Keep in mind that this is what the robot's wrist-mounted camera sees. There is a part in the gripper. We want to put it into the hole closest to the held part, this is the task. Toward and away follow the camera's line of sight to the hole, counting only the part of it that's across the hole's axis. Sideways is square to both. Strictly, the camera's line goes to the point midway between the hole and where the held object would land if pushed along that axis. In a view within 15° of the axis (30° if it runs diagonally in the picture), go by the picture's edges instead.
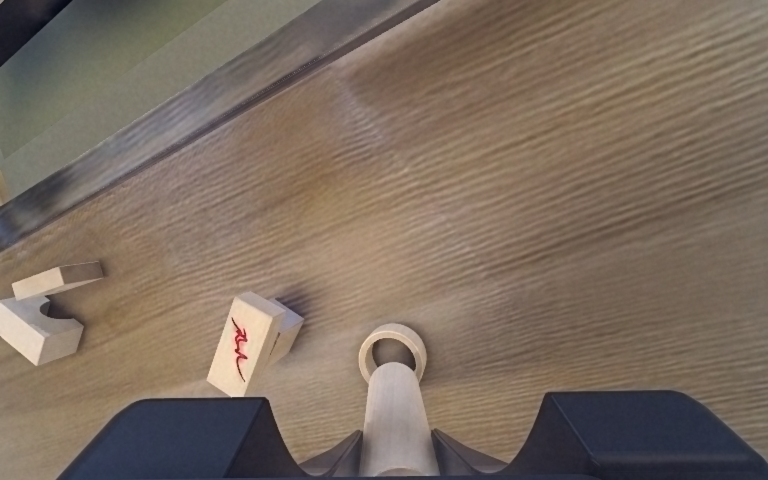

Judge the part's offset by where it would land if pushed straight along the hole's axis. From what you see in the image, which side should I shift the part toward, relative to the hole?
The left
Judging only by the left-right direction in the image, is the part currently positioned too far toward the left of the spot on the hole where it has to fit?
No
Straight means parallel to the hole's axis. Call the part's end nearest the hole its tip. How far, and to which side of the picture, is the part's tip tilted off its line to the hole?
11° to the left
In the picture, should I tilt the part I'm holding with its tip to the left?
No
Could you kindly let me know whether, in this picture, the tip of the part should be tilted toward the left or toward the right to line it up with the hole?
The tip should be tilted toward the right.
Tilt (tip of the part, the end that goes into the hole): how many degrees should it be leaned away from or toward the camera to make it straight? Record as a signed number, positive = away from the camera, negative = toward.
-11°
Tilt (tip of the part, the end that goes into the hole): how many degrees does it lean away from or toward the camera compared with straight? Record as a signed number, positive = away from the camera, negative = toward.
11°
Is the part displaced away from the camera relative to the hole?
Yes
